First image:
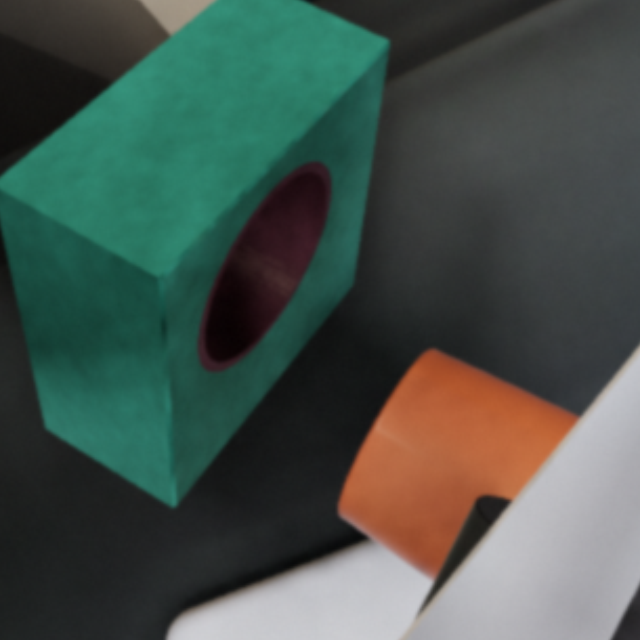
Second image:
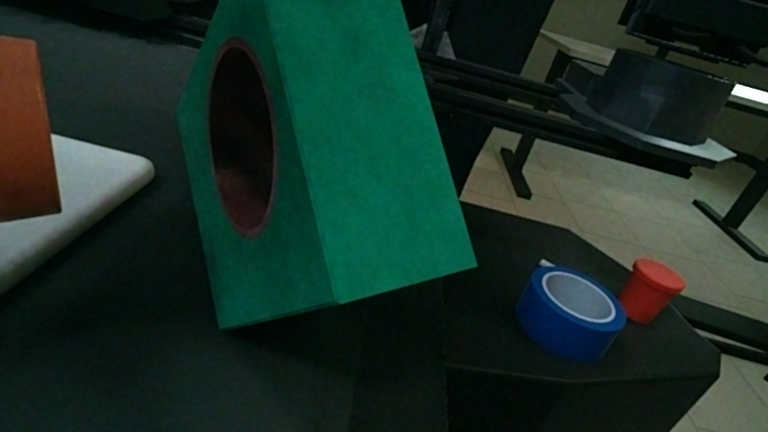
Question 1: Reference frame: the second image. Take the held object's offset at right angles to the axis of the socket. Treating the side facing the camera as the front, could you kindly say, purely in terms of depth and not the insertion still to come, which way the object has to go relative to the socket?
Toward the front
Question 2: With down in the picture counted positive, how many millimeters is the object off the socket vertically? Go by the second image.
-2.9 mm
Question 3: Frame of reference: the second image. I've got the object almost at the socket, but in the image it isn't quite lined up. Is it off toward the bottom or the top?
top
